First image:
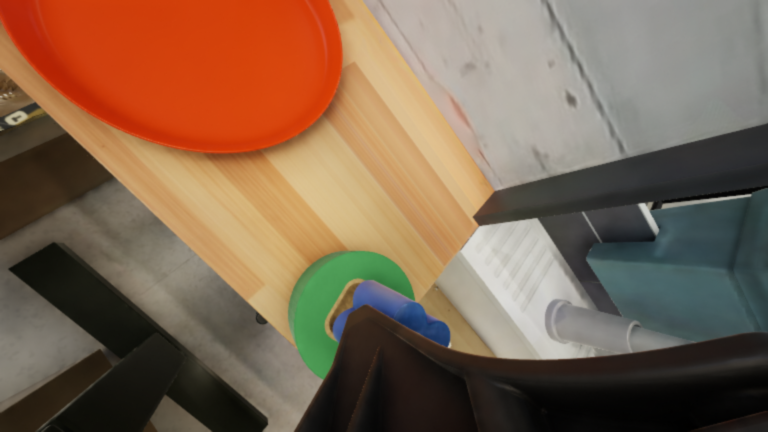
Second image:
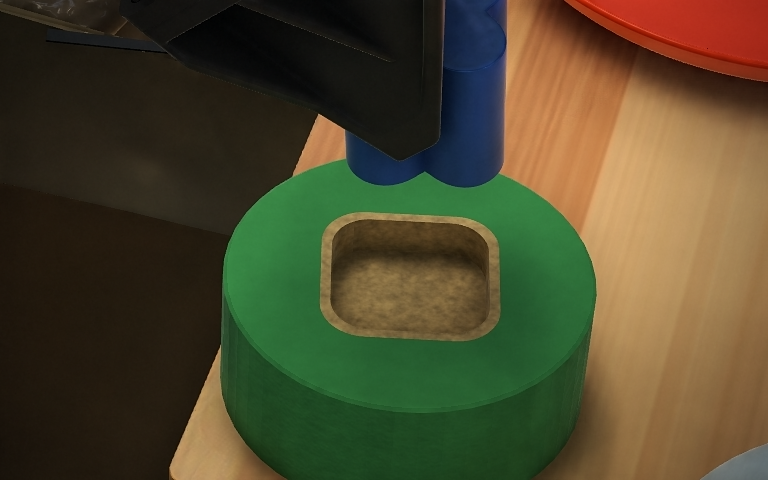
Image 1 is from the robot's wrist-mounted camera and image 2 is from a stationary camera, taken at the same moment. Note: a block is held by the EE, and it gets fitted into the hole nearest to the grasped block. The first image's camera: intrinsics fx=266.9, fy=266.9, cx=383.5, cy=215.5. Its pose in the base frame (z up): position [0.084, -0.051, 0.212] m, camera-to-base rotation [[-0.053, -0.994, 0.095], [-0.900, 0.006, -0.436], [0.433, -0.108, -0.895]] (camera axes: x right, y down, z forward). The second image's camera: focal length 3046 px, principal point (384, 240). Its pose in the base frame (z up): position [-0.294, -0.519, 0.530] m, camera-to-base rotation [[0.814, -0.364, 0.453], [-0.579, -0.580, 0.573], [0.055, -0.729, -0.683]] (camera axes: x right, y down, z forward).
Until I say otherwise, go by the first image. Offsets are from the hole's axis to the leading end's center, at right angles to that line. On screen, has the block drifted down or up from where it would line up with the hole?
Up

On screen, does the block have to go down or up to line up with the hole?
Down

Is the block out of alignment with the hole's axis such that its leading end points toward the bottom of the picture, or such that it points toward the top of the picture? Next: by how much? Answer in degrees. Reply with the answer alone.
up, 7.6°

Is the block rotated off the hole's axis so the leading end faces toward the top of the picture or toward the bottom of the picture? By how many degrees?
up, 7.6°

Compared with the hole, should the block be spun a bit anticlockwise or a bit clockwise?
anticlockwise

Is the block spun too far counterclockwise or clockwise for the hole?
Clockwise
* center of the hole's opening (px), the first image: (361, 315)
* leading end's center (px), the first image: (370, 318)
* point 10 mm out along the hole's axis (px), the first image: (367, 319)
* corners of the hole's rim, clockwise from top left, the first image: (354, 277), (395, 304), (368, 354), (323, 329)
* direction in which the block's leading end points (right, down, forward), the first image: [-0.50, -0.03, 0.87]
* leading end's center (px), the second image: (426, 127)
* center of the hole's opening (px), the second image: (410, 275)
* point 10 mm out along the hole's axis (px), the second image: (412, 244)
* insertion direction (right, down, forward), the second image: [-0.05, 0.73, 0.68]
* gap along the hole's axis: 36.4 mm
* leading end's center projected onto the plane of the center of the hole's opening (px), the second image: (416, 242)
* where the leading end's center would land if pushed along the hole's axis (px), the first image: (349, 305)
